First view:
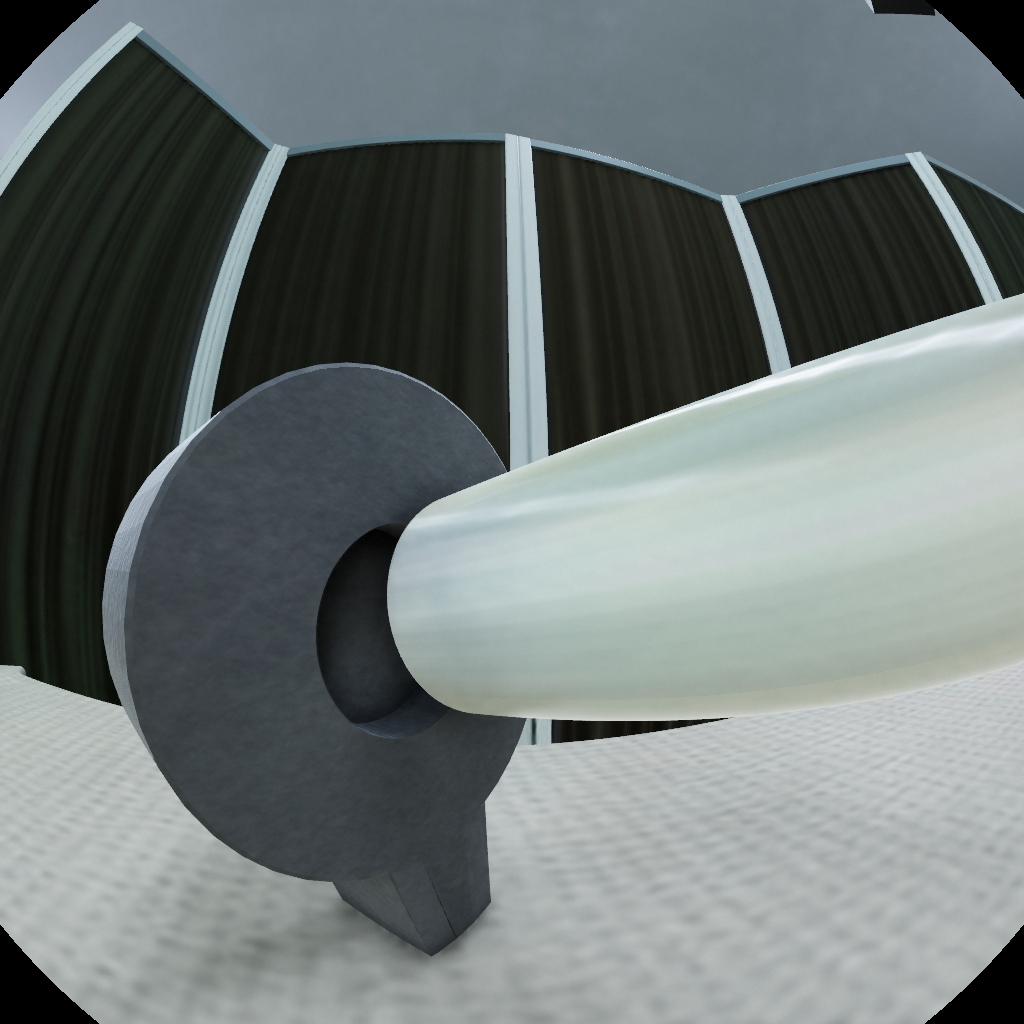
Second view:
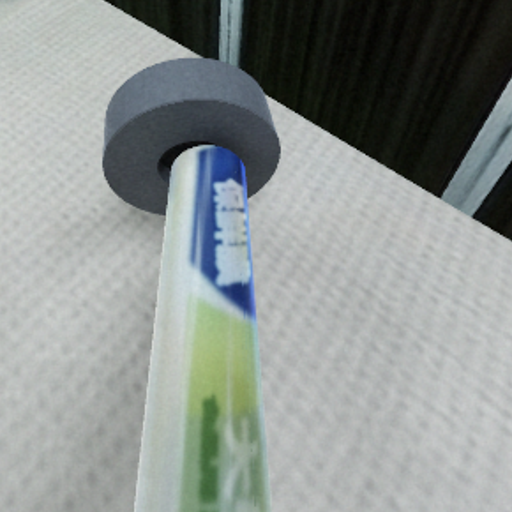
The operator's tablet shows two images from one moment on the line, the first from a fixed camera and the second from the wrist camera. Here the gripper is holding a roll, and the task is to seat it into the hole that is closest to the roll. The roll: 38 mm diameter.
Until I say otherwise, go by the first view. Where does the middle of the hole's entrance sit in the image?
x=409, y=631
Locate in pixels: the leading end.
x=473, y=603
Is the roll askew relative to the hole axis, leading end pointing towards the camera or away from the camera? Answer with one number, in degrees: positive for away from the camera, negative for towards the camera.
8
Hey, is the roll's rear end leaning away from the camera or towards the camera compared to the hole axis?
towards
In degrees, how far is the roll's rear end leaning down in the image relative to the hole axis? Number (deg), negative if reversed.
-7
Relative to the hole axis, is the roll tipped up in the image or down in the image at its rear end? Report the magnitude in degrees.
up, 7 degrees
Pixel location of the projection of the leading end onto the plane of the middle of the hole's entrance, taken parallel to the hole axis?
x=435, y=602
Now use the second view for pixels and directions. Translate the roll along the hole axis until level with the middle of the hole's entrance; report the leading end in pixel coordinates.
x=206, y=158
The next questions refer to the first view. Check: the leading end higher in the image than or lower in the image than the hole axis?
higher
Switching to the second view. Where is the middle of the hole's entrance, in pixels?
x=193, y=165
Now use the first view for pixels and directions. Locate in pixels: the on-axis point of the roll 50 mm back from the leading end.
x=774, y=547
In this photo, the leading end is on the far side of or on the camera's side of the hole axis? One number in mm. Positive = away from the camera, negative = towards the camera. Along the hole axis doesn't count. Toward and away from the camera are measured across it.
6.2
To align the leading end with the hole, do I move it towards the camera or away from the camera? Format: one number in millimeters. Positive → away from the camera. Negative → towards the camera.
-6.2
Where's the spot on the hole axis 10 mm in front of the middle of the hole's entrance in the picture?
x=452, y=636
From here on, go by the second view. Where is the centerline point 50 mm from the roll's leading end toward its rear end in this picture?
x=207, y=251
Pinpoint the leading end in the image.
x=208, y=171
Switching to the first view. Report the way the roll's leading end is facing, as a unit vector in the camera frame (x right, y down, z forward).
[-0.75, 0.24, 0.62]
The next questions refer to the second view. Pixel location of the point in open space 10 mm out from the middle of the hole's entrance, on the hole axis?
x=195, y=180
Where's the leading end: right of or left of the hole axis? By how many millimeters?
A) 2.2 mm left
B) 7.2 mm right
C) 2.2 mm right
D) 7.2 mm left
B
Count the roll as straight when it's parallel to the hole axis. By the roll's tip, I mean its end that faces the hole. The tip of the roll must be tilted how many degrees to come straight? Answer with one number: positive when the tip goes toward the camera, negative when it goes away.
+8°
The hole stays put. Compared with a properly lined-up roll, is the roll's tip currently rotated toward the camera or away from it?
The tip is rotated 8° away from the camera.
